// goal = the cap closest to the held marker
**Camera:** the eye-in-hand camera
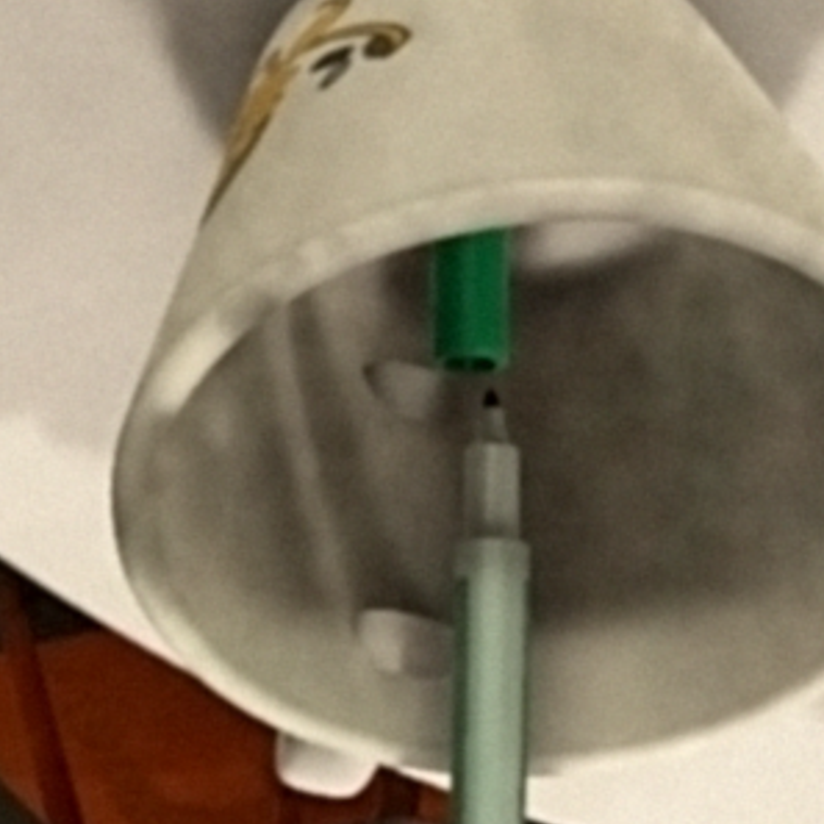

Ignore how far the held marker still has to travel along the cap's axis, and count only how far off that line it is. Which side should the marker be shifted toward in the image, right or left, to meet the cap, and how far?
Left, 2.9 mm

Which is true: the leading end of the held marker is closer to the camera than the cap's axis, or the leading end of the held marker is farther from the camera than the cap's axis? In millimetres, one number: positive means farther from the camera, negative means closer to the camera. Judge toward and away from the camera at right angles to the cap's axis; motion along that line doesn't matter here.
2.6

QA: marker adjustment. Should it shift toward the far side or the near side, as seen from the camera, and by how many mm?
Near side, 2.6 mm

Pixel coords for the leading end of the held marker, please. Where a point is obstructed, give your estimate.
x=491, y=389

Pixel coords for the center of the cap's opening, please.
x=469, y=363

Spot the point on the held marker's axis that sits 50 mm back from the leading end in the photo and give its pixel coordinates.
x=488, y=761

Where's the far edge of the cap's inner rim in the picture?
x=469, y=371

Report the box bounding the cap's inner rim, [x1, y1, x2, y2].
[442, 356, 496, 371]

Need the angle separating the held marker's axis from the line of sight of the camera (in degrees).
73°

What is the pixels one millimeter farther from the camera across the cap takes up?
2.1

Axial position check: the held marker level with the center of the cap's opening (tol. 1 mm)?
no

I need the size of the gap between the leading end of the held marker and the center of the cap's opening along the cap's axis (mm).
2.8 mm

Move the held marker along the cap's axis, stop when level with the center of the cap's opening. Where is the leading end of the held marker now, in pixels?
x=491, y=369
